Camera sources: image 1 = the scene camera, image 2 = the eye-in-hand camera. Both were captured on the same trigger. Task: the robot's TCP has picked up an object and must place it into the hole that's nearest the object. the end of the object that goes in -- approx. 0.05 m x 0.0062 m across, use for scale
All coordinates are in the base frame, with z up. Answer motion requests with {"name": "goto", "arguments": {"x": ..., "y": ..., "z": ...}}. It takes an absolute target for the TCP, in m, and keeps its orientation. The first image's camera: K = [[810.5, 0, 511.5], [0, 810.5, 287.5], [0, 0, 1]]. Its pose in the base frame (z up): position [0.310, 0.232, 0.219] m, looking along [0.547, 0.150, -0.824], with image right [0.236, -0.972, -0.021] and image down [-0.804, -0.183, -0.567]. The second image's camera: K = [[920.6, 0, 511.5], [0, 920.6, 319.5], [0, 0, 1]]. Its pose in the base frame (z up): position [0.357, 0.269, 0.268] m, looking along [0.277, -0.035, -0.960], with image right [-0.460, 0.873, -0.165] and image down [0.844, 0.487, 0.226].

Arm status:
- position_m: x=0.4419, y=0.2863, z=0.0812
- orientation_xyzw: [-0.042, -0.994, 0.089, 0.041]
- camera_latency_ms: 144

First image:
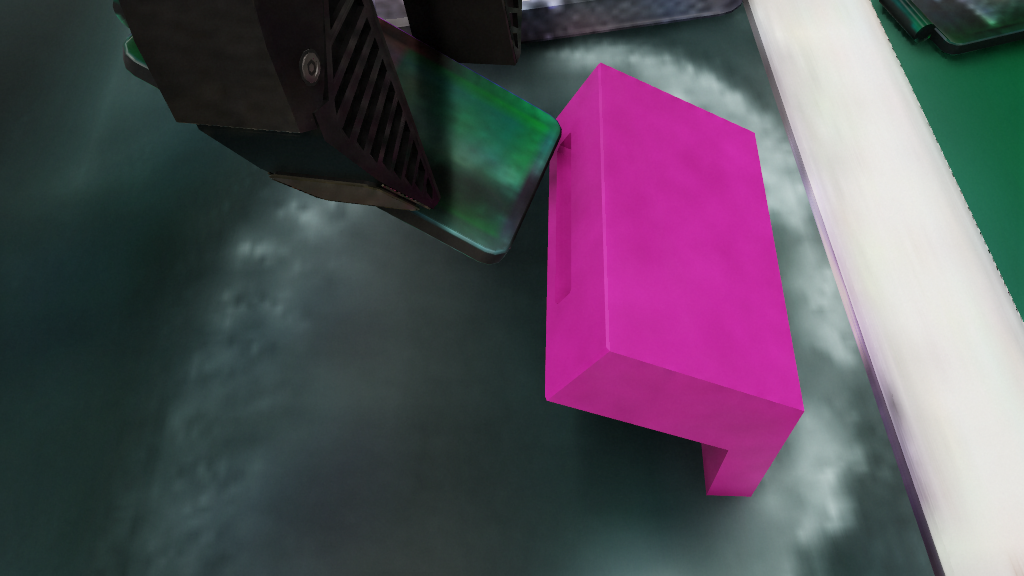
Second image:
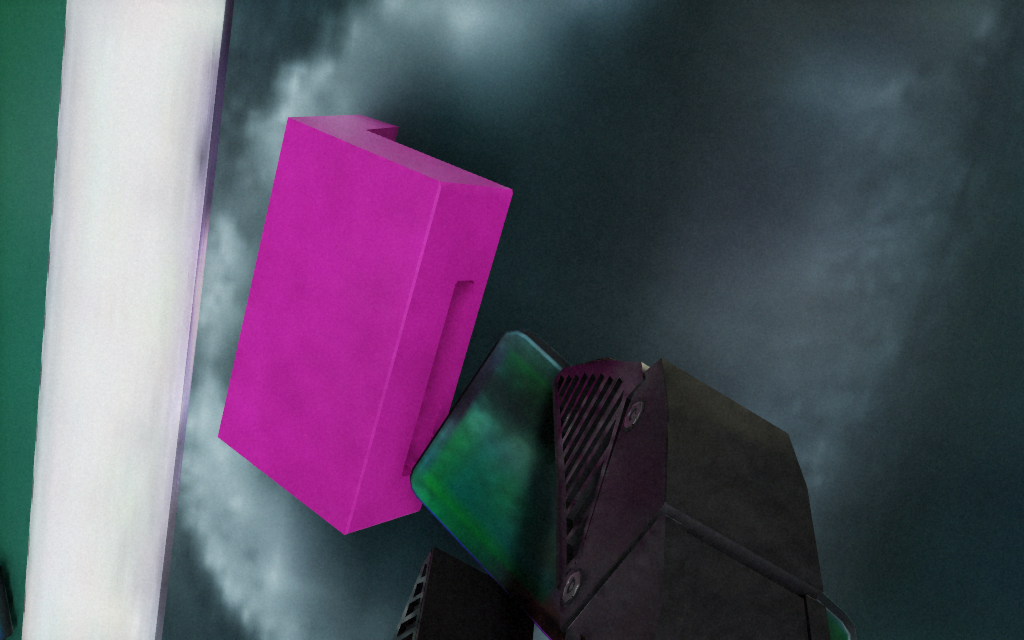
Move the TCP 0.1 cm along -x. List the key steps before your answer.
Now at x=0.4419, y=0.2863, z=0.0812
Move by x=-0.0010, y=0.0000, z=0.0000
x: 0.4419 - 0.0010 = 0.4409
y: 0.2863 + 0.0000 = 0.2863
z: 0.0812 + 0.0000 = 0.0812
Answer: {"name": "goto", "arguments": {"x": 0.4409, "y": 0.2863, "z": 0.0812}}
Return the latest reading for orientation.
[-0.042, -0.994, 0.089, 0.041]
